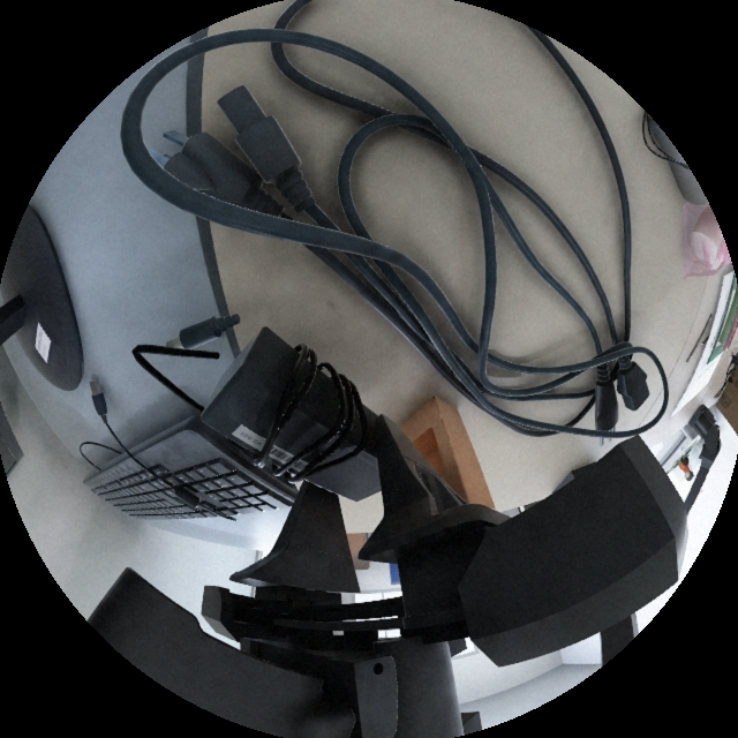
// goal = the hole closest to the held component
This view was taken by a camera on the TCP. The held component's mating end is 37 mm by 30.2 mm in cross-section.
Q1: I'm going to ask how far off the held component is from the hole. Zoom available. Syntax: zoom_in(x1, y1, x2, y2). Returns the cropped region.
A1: zoom_in(190, 230, 560, 600)
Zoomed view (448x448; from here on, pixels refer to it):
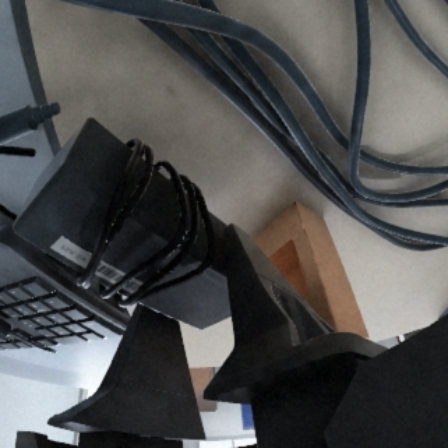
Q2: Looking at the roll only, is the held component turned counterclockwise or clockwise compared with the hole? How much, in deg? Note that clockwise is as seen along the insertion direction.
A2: Counterclockwise, 2 degrees
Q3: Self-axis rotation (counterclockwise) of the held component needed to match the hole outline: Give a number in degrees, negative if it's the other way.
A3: -2
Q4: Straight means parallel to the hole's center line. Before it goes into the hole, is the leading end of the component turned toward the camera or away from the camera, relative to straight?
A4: away
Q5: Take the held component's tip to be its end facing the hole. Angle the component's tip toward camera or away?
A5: toward
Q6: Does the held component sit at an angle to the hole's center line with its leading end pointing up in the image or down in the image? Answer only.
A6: Down
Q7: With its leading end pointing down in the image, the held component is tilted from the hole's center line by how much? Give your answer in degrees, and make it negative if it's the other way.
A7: 8
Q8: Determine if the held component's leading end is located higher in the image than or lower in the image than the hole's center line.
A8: Lower
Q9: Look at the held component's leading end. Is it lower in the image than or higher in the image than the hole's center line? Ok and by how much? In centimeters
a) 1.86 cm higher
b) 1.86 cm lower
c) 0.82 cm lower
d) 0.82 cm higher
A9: c
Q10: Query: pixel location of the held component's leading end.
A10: [228, 288]
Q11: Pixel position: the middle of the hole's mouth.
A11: [271, 285]
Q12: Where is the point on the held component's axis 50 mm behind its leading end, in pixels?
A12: [143, 237]
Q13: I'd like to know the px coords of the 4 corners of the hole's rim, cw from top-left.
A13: [243, 278], [292, 237], [308, 293], [249, 330]
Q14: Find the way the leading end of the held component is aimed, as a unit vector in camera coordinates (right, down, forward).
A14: [0.65, 0.58, 0.49]
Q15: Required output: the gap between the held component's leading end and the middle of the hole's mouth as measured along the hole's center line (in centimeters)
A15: 2.27 cm
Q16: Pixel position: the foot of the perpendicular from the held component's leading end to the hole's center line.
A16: [235, 272]
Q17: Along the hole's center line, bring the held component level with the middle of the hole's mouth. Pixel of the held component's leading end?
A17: [265, 300]
